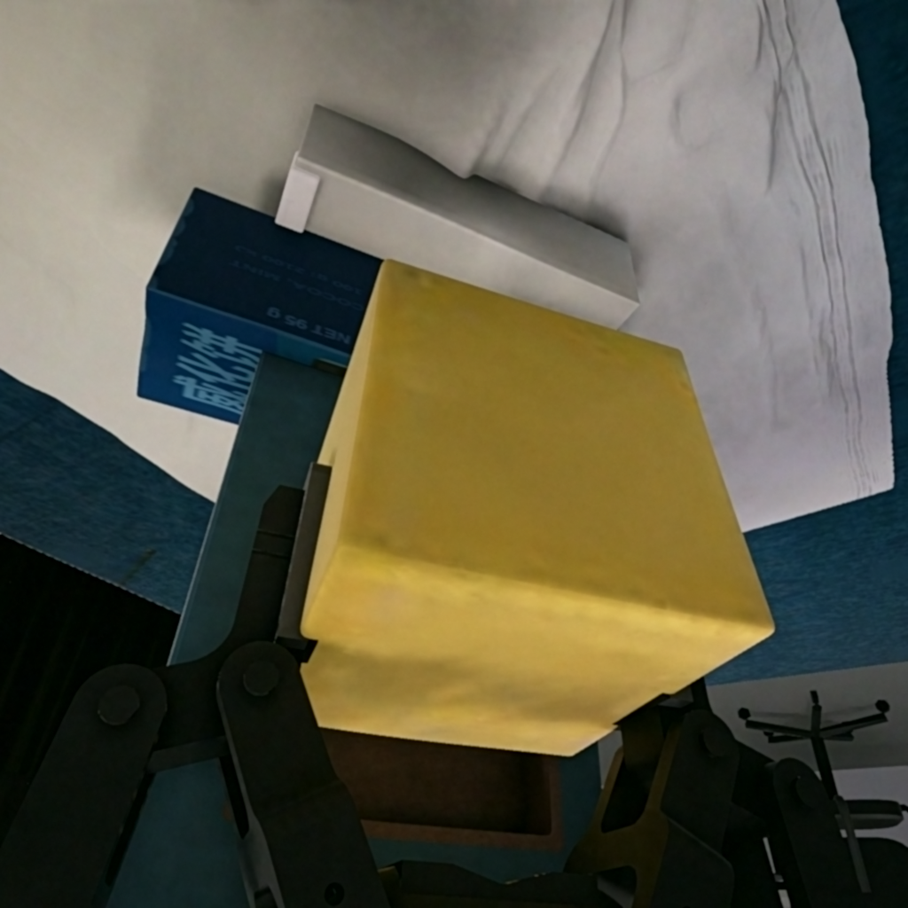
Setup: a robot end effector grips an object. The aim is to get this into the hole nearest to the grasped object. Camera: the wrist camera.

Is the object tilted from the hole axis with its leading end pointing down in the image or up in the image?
down
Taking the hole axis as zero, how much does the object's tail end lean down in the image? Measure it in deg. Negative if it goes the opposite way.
-6
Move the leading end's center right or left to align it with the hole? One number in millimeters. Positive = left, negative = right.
-2
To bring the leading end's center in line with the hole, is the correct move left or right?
right
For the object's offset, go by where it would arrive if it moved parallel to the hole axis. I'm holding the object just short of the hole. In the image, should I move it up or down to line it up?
down
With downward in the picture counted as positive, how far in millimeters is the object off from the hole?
-11 mm
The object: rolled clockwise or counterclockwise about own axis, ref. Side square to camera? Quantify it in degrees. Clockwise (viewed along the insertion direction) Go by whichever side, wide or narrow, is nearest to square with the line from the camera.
counterclockwise, 28°
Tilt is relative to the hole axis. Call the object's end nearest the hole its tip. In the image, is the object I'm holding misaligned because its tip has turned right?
Yes
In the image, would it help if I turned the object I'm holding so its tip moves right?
No
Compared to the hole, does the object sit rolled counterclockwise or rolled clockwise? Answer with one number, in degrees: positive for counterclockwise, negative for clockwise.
0
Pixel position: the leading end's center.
(433,600)
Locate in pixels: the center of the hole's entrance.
(420,659)
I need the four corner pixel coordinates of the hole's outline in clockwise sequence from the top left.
(302,500), (540,561), (552,839), (240,806)
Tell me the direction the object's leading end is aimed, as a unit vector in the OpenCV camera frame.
[-0.33, 0.62, 0.71]
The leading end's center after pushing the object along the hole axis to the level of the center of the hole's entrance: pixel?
(413,618)
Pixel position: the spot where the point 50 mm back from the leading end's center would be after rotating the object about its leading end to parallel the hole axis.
(532,509)
